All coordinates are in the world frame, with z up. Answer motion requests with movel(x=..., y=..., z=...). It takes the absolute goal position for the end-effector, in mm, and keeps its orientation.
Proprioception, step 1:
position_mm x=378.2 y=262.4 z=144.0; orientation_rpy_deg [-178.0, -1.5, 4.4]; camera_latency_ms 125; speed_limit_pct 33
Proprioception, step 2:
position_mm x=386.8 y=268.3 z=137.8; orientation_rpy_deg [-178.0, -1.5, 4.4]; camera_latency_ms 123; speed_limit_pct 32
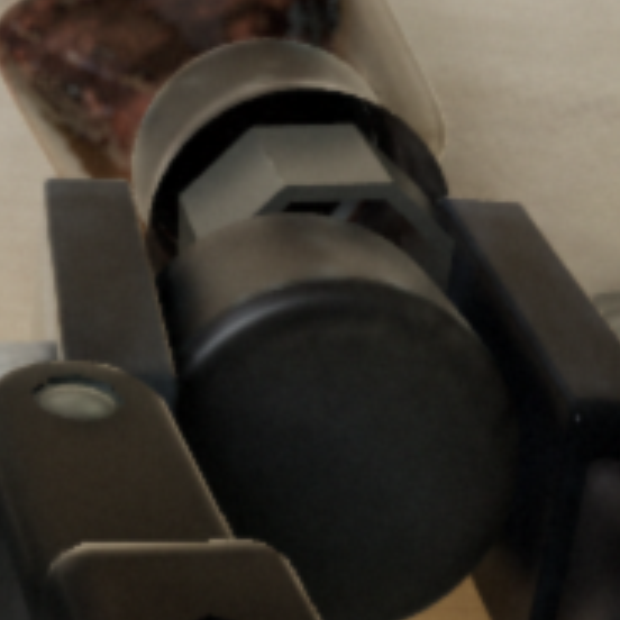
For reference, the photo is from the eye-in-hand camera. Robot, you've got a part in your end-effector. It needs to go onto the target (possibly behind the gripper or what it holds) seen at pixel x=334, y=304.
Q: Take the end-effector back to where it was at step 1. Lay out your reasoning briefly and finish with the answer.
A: Now at x=386.8 y=268.3 z=137.8
Move by x=-8.6 y=-5.9 z=6.2
x: 386.8 - 8.6 = 378.2
y: 268.3 - 5.9 = 262.4
z: 137.8 + 6.2 = 144.0
Final answer: movel(x=378.2, y=262.4, z=144.0)
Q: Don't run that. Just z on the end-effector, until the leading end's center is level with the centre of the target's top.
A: movel(x=386.8, y=268.3, z=134.4)
